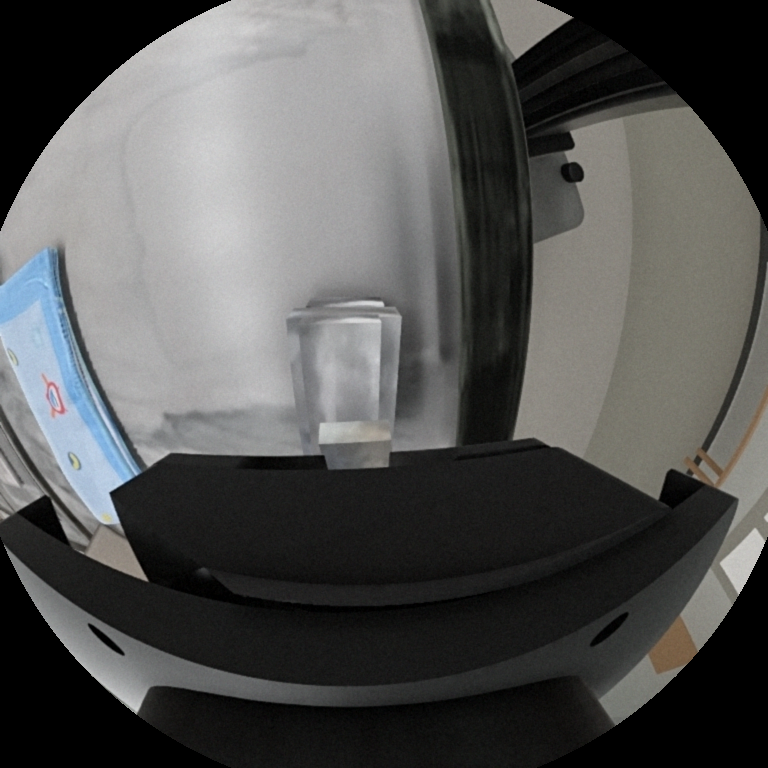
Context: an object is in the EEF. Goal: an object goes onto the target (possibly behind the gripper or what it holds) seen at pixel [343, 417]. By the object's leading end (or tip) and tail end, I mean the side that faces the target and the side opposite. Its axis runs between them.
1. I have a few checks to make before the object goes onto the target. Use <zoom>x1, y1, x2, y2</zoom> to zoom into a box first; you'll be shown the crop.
<zoom>240, 250, 540, 550</zoom>
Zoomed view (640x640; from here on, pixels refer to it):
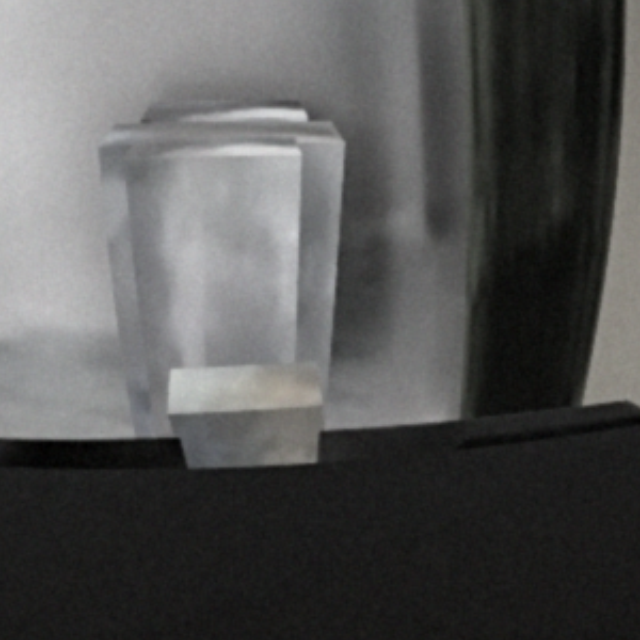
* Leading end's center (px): [251, 434]
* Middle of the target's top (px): [219, 358]
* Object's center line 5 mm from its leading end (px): [252, 456]
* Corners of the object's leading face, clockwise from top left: [170, 369], [317, 361], [313, 481], [203, 487]
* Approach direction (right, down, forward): [-0.11, -0.48, 0.87]
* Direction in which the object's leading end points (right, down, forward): [-0.09, -0.69, 0.72]
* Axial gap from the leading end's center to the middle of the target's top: 7.1 mm
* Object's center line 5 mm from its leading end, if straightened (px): [252, 452]
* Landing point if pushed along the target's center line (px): [250, 410]
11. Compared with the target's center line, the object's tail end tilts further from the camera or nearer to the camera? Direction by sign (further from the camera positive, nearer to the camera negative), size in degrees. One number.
15
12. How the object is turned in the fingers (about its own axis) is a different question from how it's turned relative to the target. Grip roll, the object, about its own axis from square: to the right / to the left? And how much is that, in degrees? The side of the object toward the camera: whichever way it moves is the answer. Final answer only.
1° left
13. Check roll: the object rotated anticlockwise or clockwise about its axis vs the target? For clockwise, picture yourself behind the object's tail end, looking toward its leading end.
Anticlockwise
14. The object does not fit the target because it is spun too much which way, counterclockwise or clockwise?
counterclockwise
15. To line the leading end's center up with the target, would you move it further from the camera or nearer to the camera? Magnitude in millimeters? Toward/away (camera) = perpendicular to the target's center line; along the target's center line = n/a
13.3 mm nearer
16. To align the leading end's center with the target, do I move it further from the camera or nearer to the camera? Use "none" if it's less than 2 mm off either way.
Nearer
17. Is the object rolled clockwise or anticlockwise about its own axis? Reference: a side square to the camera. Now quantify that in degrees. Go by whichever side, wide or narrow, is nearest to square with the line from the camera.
3° anticlockwise
